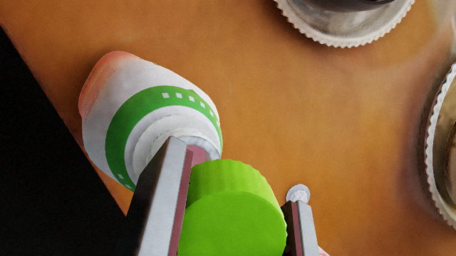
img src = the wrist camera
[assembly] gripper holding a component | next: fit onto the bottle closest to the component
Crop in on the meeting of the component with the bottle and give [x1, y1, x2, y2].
[100, 46, 310, 256]
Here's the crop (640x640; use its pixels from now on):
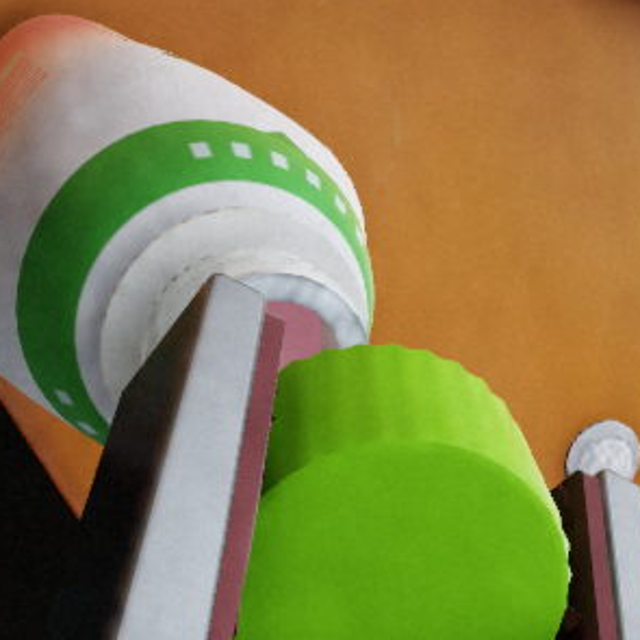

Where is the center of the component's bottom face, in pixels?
x=363, y=498

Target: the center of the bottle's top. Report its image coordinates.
x=269, y=378

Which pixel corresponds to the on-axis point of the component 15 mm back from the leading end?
x=389, y=595

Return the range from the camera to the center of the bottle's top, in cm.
15.0 cm

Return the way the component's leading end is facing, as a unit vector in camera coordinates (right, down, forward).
[-0.16, -0.35, 0.92]

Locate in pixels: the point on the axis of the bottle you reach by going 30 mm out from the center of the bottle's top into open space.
x=352, y=475

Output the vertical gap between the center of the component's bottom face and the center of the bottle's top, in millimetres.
33.4 mm

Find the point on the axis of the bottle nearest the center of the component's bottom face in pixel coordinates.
x=364, y=489

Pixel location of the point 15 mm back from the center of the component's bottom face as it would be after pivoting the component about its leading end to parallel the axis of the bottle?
x=424, y=570

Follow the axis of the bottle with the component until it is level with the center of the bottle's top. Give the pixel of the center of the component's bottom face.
x=269, y=385

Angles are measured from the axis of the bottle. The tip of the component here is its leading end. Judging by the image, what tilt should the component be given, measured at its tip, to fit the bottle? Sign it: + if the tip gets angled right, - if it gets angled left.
-11°

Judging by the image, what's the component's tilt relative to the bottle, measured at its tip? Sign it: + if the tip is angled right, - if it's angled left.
11°

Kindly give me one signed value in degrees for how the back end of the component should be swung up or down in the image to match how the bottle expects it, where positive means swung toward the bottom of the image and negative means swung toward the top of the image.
-7°

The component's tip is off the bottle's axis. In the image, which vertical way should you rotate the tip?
Down

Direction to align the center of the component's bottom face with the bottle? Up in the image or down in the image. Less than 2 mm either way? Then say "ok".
ok
